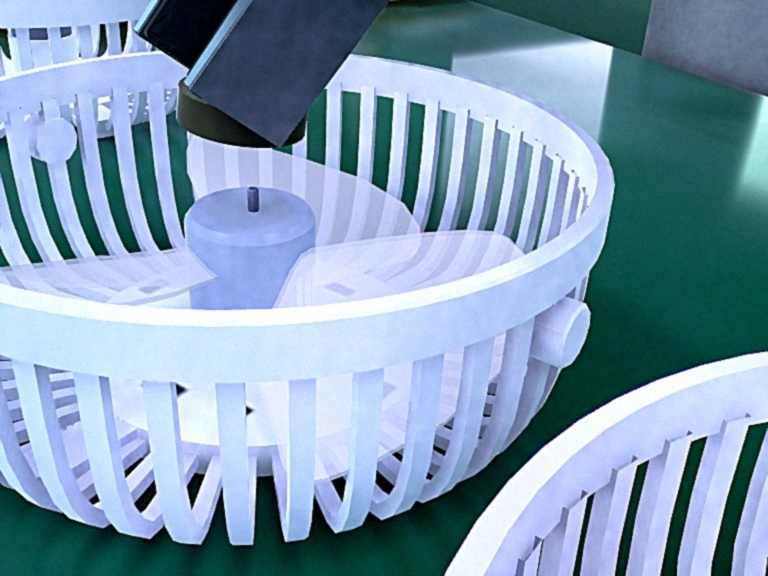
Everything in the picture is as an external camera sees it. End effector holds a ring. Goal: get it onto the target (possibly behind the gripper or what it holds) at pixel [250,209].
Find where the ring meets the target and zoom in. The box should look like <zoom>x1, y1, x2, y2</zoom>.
<zoom>140, 50, 380, 290</zoom>
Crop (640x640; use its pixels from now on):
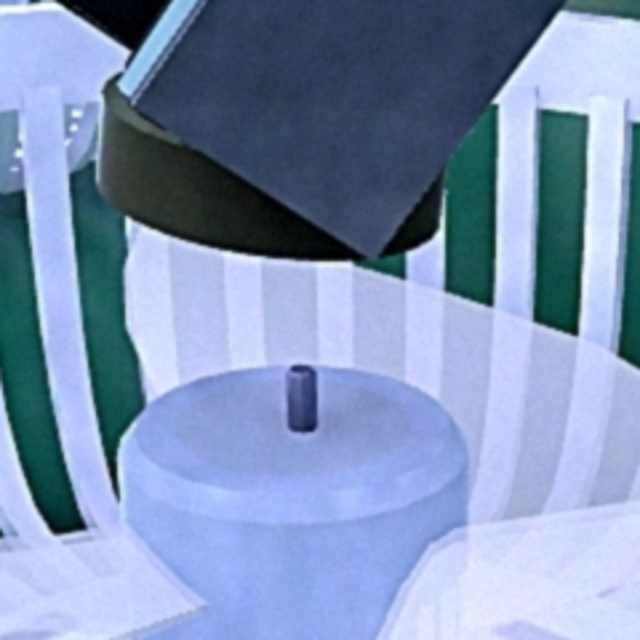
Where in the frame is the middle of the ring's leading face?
(270, 198)
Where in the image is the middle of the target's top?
(293, 425)
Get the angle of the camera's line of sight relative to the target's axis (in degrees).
65.9
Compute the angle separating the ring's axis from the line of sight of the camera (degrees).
71.3
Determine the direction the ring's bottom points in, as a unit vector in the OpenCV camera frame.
[-0.17, 0.87, 0.47]
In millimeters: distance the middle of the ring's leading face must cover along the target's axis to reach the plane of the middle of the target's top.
20 mm
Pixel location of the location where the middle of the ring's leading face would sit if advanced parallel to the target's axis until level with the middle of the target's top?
(278, 417)
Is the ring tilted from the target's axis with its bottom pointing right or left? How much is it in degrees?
7.4° left
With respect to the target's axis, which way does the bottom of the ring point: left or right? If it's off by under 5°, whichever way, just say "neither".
Left
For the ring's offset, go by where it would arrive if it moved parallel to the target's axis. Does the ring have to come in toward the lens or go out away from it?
in
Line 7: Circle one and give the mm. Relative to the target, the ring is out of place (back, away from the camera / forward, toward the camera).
Back, away from the camera, 2 mm
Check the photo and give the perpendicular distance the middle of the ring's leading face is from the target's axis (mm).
2
